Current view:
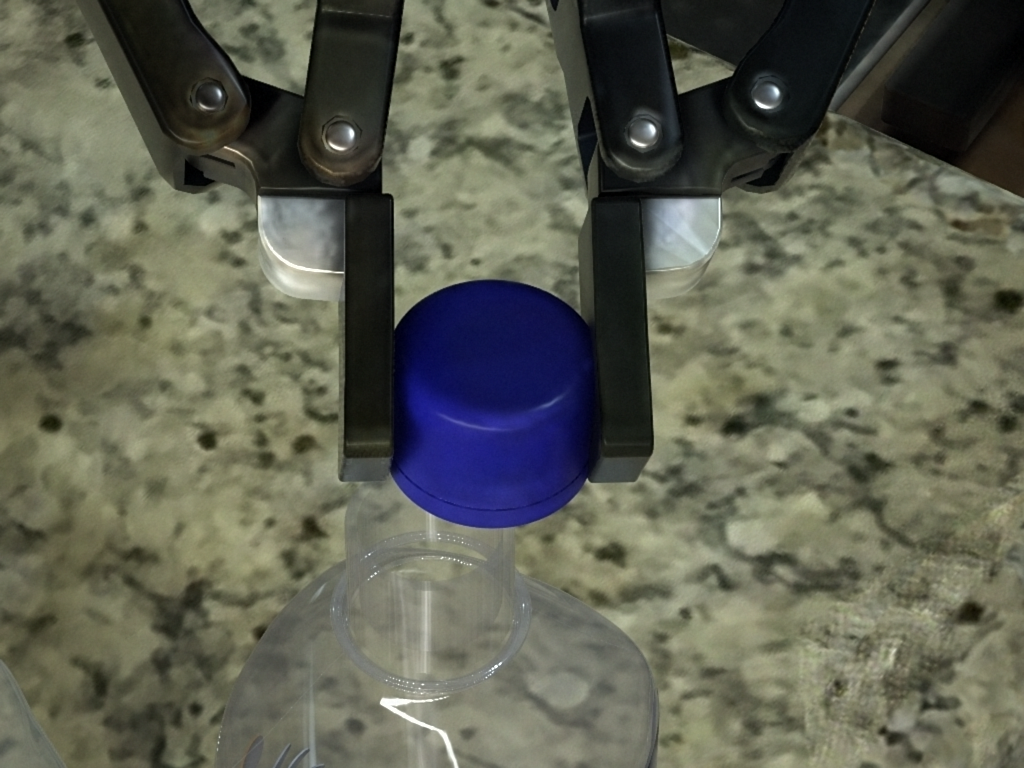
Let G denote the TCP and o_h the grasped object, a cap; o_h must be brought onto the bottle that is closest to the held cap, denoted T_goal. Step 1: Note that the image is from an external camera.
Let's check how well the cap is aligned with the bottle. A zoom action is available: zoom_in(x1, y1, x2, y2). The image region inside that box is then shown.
zoom_in(210, 200, 700, 690)
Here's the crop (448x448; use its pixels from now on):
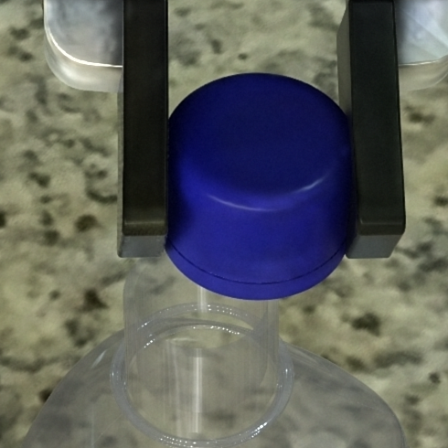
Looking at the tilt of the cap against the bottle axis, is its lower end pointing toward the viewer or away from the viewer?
Toward
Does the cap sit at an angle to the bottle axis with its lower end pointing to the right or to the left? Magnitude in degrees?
Left, 1.3°
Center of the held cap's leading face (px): (254, 230)
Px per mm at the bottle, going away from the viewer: 4.8
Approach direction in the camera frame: [-0.02, 0.66, 0.75]
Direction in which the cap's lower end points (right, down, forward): [-0.04, 0.68, 0.73]
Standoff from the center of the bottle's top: 0.0167 m
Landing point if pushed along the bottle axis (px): (253, 296)
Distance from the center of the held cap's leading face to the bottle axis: 0.0084 m
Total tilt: 2.5°
